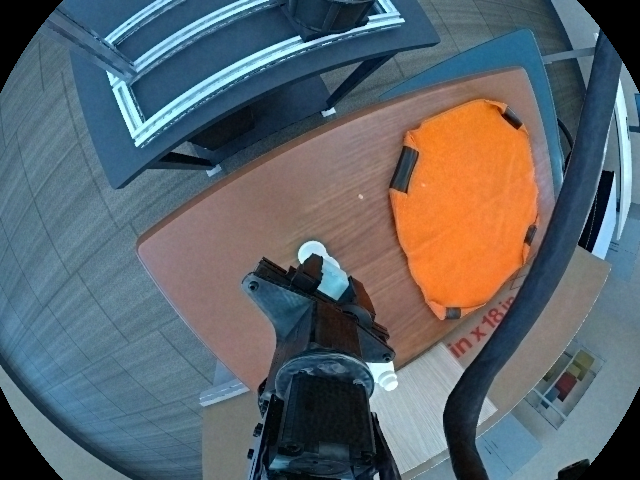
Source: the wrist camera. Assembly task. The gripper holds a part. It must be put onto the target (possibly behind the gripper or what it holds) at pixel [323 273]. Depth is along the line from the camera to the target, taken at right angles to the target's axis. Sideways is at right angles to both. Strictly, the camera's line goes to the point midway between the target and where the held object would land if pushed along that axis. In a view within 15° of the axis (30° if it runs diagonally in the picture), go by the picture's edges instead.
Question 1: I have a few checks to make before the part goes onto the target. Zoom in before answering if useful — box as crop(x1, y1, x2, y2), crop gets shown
crop(260, 220, 360, 320)
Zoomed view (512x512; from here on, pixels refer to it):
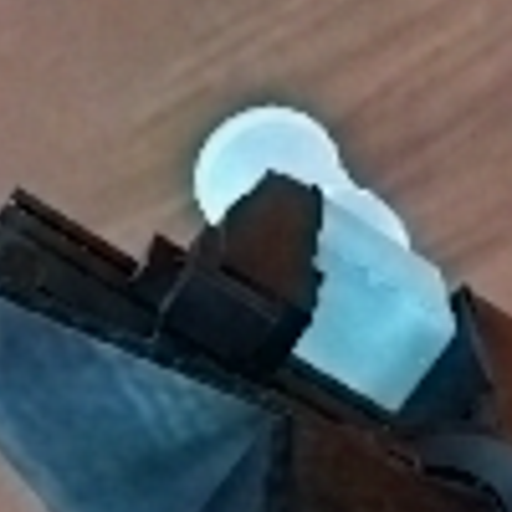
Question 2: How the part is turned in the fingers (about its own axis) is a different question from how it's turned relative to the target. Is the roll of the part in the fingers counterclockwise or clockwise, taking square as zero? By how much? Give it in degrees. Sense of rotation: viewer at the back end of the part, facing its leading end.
clockwise, 1 deg
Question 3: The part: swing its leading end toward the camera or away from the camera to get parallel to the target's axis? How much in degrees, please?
toward, 8 deg
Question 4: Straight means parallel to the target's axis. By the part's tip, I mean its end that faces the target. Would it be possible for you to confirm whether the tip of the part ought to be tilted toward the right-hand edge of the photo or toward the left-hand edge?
It ought to be tilted toward the left-hand edge.
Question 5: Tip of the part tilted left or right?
Right
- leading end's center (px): (333, 290)
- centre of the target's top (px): (324, 272)
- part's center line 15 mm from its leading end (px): (336, 327)
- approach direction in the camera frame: [-0.22, -0.27, 0.94]
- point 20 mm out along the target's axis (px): (355, 325)
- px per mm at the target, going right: 6.2
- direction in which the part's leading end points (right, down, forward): [-0.01, -0.22, 0.98]
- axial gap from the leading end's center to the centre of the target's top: 6.4 mm
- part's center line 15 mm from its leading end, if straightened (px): (357, 331)
